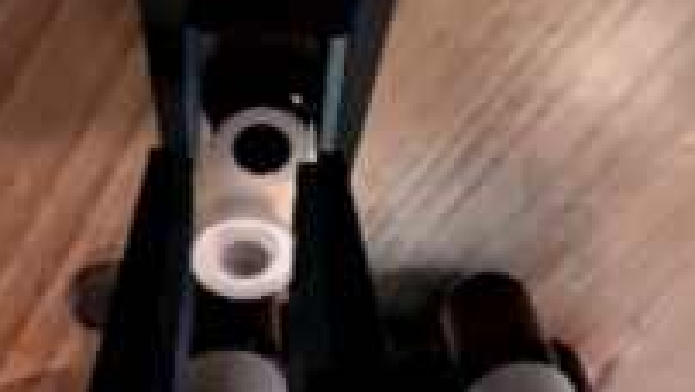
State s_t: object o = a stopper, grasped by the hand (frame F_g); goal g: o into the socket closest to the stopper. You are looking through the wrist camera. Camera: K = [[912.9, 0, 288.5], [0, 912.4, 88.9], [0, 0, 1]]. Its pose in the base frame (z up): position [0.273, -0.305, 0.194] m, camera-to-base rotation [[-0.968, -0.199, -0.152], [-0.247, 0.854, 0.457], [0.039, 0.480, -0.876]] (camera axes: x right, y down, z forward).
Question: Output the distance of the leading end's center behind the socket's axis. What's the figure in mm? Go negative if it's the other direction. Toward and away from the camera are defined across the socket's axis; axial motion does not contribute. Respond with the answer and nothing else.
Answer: -2.5
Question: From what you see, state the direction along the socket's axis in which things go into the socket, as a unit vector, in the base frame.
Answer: [0.00, 0.00, -1.00]
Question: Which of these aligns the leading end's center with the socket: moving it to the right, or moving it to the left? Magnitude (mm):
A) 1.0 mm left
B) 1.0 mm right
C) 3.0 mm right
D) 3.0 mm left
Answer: C
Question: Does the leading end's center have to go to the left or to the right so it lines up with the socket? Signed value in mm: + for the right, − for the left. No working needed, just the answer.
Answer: 3.0
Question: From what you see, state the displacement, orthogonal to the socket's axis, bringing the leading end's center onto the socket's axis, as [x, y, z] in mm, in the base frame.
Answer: [-3.5, 1.7, 0.0]
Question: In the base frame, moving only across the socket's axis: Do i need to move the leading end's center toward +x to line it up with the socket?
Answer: no
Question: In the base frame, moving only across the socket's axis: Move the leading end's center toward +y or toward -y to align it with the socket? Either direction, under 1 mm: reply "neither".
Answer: +y
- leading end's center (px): (245, 208)
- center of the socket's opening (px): (261, 149)
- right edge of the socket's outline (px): (290, 149)
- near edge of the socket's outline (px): (261, 124)
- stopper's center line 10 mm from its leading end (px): (244, 249)
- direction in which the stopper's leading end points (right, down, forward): [-0.03, -0.53, 0.85]
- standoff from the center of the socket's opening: 22.3 mm
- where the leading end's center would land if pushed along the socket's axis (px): (245, 138)
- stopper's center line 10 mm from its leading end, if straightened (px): (245, 246)
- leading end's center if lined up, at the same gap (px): (263, 220)
